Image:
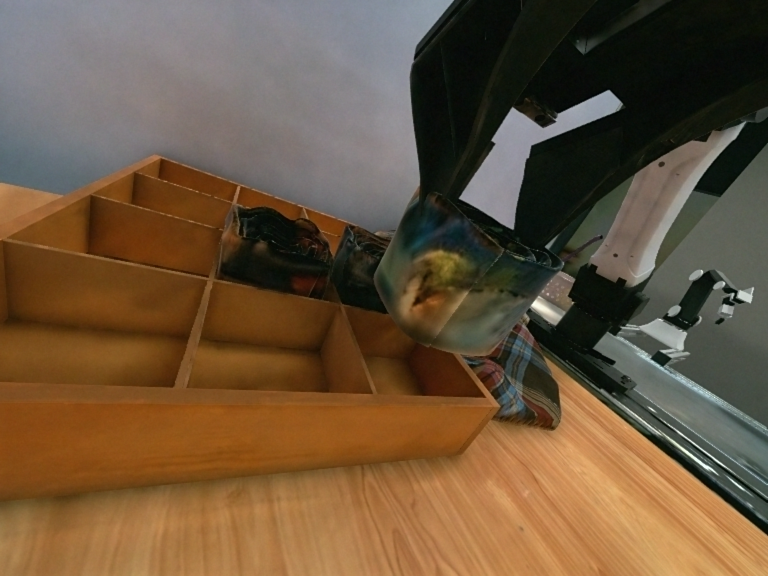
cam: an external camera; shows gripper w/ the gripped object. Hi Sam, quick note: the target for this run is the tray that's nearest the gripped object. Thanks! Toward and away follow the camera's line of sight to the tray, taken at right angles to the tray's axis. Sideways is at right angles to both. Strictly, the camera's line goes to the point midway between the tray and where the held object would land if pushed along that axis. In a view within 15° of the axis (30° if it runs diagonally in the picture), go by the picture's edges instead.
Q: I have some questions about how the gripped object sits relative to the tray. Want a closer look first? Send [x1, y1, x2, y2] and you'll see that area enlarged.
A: [270, 200, 550, 480]
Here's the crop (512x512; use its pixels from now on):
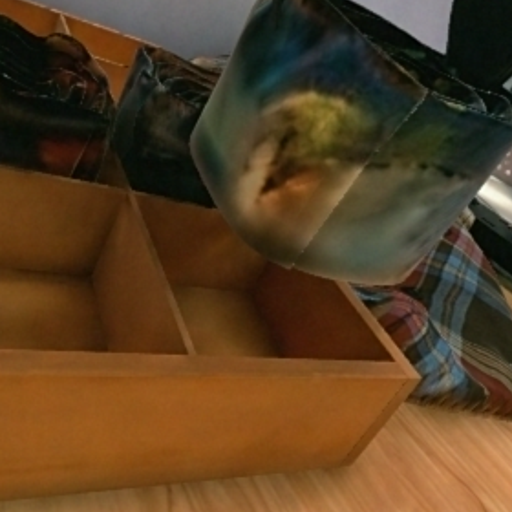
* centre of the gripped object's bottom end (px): [296, 199]
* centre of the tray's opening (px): [256, 272]
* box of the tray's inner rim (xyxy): [133, 193, 396, 363]
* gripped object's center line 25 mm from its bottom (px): [334, 141]
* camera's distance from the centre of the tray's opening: 20.3 cm
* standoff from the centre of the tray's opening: 33.6 mm
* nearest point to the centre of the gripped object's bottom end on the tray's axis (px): [298, 200]
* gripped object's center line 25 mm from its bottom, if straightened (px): [331, 138]
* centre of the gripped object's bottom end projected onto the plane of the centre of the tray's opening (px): [254, 271]
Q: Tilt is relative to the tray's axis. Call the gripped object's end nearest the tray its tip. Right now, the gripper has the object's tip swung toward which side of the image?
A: Left
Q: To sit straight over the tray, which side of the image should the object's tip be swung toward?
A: Right
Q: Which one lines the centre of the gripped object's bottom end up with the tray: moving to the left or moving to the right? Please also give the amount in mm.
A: 0.7 mm right
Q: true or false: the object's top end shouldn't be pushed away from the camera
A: false
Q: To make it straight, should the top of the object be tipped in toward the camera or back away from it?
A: It should be tipped 4 degrees back away from the camera.
